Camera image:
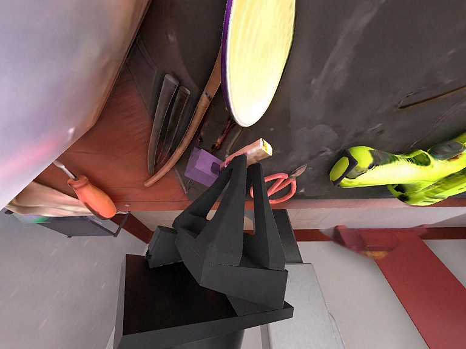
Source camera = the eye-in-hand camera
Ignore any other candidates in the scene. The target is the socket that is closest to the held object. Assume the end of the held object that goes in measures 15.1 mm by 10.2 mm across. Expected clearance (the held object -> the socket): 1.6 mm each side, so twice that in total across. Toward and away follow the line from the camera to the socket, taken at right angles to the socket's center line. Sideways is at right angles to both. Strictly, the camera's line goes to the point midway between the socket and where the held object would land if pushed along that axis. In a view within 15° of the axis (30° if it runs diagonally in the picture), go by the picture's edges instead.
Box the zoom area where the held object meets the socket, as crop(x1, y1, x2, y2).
crop(170, 100, 270, 200)
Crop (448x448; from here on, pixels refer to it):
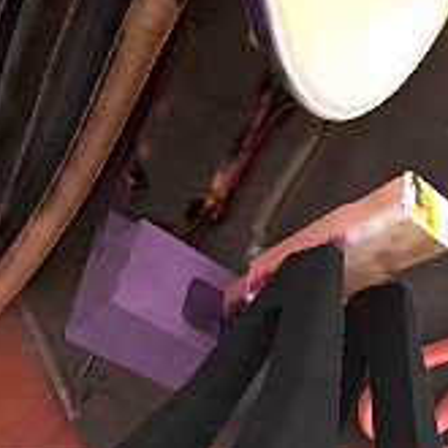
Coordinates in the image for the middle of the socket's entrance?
(216,313)
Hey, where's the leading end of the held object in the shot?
(242,306)
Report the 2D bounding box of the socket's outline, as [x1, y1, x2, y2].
[178, 273, 250, 352]
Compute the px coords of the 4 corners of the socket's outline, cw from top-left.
(192,273), (250,307), (240,352), (178,319)
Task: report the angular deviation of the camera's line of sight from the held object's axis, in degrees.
41 deg
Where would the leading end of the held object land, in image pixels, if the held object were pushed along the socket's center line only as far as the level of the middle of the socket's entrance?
(238,308)
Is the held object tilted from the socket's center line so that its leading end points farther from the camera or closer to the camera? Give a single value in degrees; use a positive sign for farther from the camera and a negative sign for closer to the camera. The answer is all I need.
+1
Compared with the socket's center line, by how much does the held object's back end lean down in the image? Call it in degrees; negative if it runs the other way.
+1
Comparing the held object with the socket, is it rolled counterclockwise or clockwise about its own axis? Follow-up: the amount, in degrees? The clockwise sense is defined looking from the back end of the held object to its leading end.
Counterclockwise, 2 deg
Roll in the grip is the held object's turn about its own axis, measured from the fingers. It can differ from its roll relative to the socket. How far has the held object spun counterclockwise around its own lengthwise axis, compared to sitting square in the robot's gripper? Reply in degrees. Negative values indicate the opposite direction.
+1
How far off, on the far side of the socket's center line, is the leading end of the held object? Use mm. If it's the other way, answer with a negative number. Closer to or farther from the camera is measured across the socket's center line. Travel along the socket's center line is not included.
+7.0
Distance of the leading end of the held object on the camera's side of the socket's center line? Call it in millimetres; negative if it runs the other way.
-7.0
